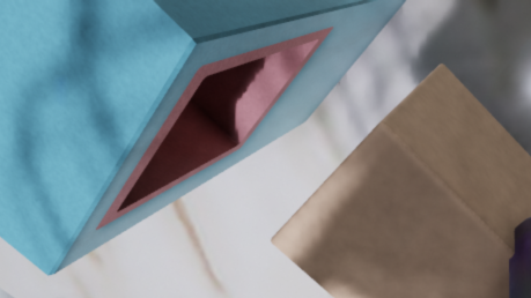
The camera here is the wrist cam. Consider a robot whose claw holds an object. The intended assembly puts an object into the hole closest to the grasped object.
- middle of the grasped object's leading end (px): [361, 145]
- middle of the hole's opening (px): [225, 118]
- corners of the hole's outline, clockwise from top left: [205, 76], [319, 38], [238, 144], [115, 213]
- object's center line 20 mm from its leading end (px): [420, 202]
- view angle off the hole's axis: 77°
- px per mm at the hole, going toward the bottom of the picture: 4.1
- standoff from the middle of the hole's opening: 27 mm
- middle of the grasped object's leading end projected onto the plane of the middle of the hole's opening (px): [274, 59]

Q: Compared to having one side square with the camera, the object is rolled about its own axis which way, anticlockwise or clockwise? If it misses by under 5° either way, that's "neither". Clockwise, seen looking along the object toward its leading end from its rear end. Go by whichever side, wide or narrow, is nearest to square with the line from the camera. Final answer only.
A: anticlockwise

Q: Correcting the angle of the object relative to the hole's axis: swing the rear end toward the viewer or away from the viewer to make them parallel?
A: toward

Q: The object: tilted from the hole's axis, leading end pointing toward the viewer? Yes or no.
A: yes

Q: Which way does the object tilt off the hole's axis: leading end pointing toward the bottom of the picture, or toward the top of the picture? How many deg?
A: down, 1°

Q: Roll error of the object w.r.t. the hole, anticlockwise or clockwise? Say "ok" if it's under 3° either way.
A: ok

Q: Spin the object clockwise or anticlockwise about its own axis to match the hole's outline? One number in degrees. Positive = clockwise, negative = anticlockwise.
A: 2

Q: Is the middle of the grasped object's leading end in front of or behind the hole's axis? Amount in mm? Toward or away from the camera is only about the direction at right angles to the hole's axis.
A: in front, 7 mm

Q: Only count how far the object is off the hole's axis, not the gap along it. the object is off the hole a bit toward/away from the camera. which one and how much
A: toward, 7 mm

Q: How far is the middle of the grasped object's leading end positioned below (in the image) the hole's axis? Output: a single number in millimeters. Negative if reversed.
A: -18
